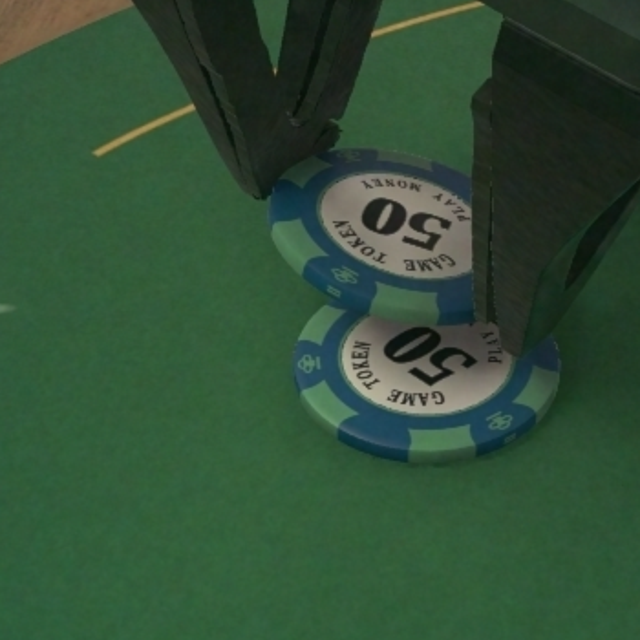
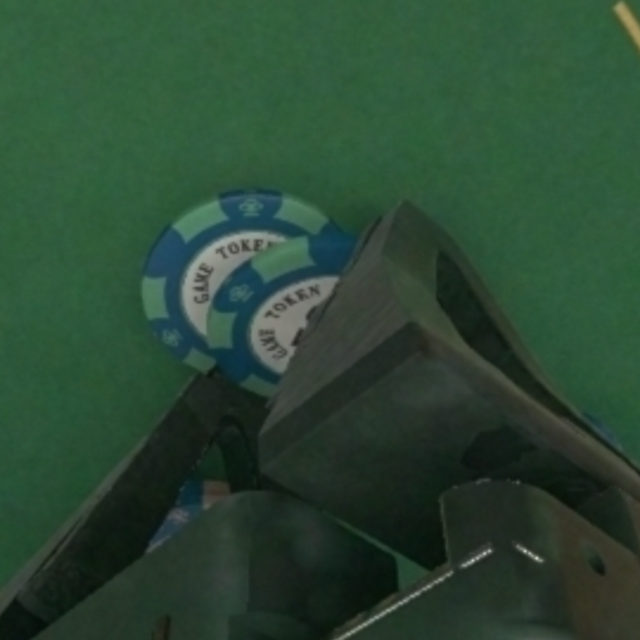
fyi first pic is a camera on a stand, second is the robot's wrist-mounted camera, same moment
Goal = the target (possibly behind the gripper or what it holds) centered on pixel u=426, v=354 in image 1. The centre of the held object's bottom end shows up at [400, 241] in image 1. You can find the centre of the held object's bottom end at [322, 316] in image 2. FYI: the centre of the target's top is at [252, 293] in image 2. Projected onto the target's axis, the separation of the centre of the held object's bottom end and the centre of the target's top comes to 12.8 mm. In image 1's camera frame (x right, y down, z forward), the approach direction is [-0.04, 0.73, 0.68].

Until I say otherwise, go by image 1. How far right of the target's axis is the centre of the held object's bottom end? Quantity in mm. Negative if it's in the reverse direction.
-4

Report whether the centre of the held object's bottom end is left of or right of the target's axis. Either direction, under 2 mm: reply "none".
Left

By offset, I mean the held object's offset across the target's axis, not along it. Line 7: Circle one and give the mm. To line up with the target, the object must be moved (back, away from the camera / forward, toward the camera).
Forward, toward the camera, 11 mm

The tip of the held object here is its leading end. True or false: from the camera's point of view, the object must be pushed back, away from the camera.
False

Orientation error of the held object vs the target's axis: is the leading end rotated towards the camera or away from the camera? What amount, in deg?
Towards, 2°

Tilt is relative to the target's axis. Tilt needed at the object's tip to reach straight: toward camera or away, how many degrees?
Away, 2°
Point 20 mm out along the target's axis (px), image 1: [426, 248]
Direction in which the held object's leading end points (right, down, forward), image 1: [-0.27, 0.74, 0.62]
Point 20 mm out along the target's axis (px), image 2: [260, 357]
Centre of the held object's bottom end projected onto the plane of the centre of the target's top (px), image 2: [314, 278]
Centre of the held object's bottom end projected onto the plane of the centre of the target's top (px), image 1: [401, 307]
